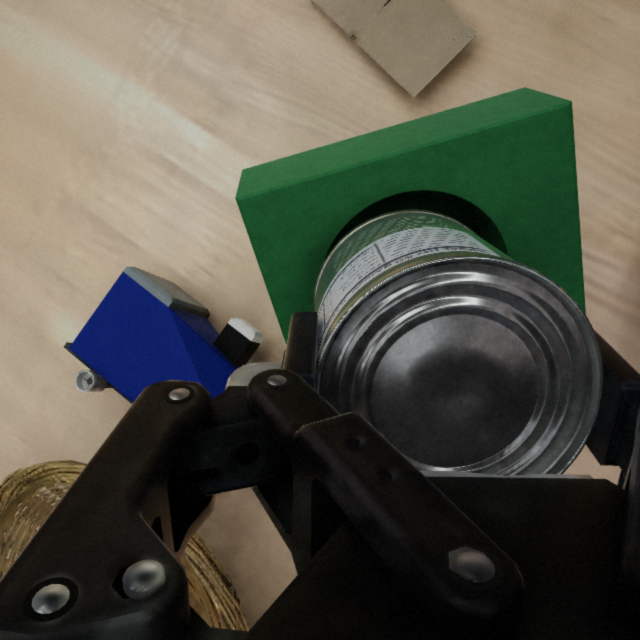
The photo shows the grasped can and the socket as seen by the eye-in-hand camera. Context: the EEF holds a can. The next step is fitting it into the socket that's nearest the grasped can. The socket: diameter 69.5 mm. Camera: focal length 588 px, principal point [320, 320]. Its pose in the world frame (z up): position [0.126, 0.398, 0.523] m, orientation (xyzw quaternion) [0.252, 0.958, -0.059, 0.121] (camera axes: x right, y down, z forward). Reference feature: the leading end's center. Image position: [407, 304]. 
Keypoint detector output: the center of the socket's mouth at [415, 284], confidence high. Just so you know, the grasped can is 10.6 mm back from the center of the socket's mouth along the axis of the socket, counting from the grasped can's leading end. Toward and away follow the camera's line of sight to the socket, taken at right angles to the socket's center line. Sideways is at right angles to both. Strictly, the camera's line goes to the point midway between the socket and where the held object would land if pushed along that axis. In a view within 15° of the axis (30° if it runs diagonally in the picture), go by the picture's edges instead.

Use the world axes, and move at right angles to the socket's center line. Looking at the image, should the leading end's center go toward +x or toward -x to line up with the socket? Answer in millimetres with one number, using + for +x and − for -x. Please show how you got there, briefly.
Move to the right ≈ 5.4 mm, along [-0.99, 0.08, -0.06]
Move away from the viewer ≈ -0.5 mm, along [0.10, 0.81, -0.58]
x: 5.4 × -0.99 + -0.5 × 0.1 = -5.4 mm
Final answer: -5.4
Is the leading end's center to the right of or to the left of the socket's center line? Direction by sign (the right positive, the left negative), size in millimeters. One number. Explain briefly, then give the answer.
Leading end at [407, 304], socket at [415, 284]
Gap along the axis ≈ 10.6 mm
Pushed straight in, it lands at [402, 291]
Its miss has a component of 14.8 px to the left
Scale that way ≈ 2.76 px/mm
Offset = 14.8 / 2.76 = 5.4 mm
Final answer: -5.4
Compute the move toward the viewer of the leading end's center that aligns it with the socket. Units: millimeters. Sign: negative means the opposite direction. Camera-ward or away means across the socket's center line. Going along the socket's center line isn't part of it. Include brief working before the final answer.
Leading end at [407, 304], socket at [415, 284]
Gap along the axis ≈ 10.6 mm
Pushed straight in, it lands at [402, 291]
Its miss has a component of 1.2 px away from the viewer
Scale that way ≈ 2.43 px/mm
Offset = 1.2 / 2.43 = 0.5 mm
Final answer: 0.5
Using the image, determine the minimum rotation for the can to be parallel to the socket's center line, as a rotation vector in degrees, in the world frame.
[-9, 2, -1]
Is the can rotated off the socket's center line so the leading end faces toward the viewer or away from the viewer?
away
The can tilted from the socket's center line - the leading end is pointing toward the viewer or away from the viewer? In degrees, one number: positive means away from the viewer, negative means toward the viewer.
9
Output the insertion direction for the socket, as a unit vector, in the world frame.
[0.00, -0.58, -0.81]
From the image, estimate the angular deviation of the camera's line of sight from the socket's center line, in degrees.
27
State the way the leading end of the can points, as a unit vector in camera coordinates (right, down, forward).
[-0.01, -0.32, 0.95]
